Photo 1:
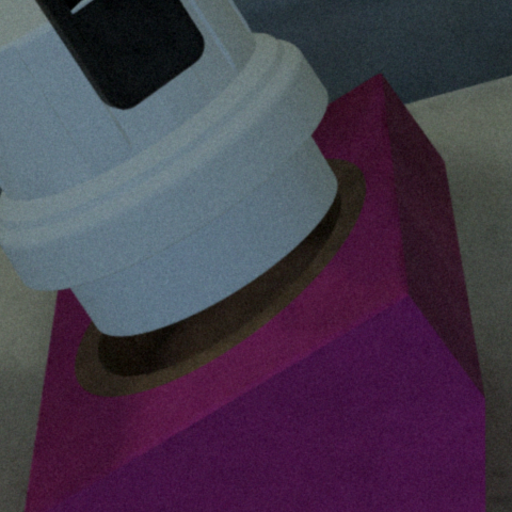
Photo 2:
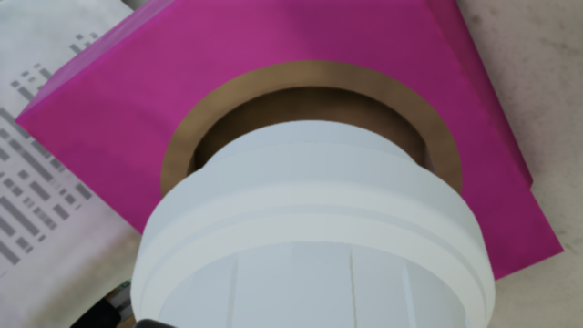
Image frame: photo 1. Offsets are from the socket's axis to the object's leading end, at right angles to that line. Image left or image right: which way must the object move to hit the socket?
Image left
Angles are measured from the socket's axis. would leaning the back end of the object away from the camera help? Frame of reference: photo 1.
no
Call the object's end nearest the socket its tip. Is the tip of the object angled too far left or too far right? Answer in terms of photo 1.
Too far left
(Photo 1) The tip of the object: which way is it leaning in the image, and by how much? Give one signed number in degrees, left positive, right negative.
5°
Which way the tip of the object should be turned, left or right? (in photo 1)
It should be turned to the right.
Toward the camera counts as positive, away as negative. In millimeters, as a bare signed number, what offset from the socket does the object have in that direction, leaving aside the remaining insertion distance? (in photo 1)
-1.7
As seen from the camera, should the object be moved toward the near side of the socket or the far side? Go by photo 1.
near
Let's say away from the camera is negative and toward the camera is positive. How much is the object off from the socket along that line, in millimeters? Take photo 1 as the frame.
-1.7 mm
